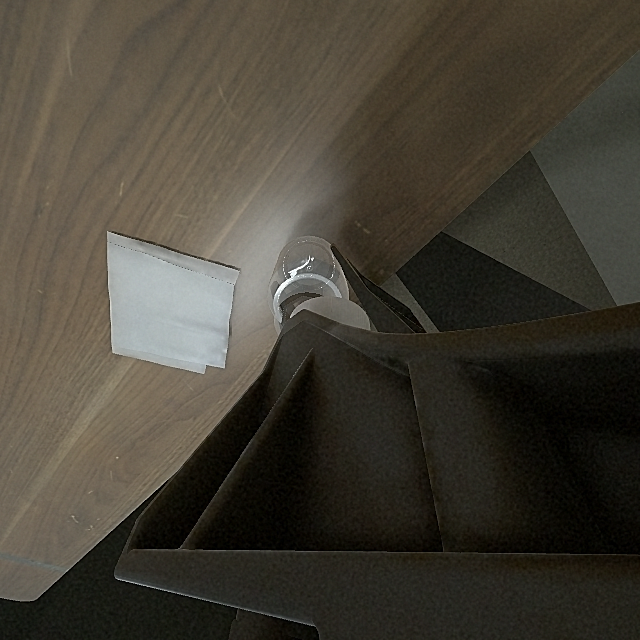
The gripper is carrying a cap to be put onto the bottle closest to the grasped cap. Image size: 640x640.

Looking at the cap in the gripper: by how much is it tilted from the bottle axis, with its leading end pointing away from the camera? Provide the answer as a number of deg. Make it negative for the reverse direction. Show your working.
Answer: If it were straight, the cap would be seen about 32° from end-on
It's seen about 46° from end-on
Its tail end leans 46 - 32 = 14° away from the camera, so its leading end points toward the camera
Final answer: -14
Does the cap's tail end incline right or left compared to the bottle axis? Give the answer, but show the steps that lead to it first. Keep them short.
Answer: Leading end at (329, 326)
10 mm back along its center line: (328, 343)
If it were straight, that would be at (330, 339)
The difference has a component of 2.1 px left
At about 2.32 px/mm, that's 2.1 / 2.32 = 0.9 mm
Its tail end leans asin(0.9 / 10) = 5° that way, so its leading end points right
Final answer: Left
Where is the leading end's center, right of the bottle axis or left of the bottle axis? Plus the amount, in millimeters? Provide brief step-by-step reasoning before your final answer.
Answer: Leading end at (329, 326), bottle at (307, 319)
Gap along the axis ≈ 7.1 mm
Pushed straight on, it lands at (328, 319)
Its miss has a component of 20.7 px right
Scale that way ≈ 2.07 px/mm
Offset = 20.7 / 2.07 = 10.0 mm
Final answer: Right, 10.0 mm
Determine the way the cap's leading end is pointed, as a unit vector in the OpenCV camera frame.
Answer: [0.06, -0.70, 0.71]
